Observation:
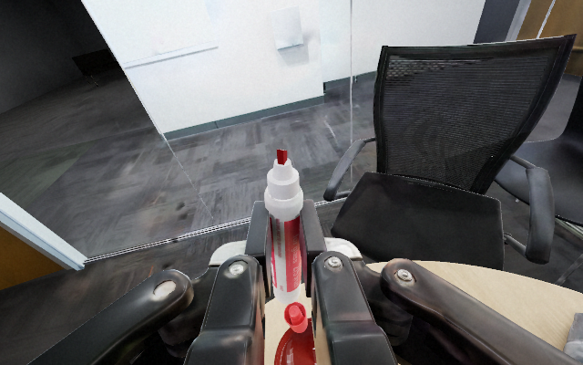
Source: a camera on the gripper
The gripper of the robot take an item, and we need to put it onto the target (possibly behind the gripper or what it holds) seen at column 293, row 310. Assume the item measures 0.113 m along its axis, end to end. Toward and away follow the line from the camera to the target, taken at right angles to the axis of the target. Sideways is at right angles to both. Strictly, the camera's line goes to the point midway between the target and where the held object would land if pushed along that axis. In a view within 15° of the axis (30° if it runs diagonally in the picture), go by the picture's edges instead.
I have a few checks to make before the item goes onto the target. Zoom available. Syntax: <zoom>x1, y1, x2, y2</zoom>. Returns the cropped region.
<zoom>230, 265, 330, 365</zoom>
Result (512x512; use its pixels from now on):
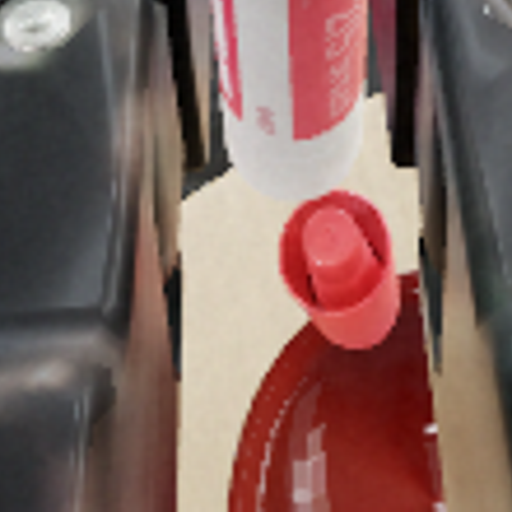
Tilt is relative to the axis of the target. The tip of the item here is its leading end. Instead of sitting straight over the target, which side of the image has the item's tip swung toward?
Left
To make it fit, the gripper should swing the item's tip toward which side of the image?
Right
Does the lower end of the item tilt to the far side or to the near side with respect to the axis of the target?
Far side
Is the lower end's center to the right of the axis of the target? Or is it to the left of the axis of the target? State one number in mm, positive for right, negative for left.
+1.1
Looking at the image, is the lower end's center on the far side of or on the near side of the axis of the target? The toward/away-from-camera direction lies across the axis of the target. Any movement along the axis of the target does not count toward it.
Near side
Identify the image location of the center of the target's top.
(328, 235)
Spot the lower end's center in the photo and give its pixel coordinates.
(294, 134)
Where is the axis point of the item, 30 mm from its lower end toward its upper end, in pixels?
(289, 14)
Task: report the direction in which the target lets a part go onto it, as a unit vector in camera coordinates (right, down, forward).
[0.18, 0.76, 0.63]
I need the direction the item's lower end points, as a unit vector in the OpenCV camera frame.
[0.01, 0.77, 0.64]
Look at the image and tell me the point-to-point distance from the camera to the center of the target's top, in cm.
21.0 cm
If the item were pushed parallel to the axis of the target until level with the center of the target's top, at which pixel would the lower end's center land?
(344, 254)
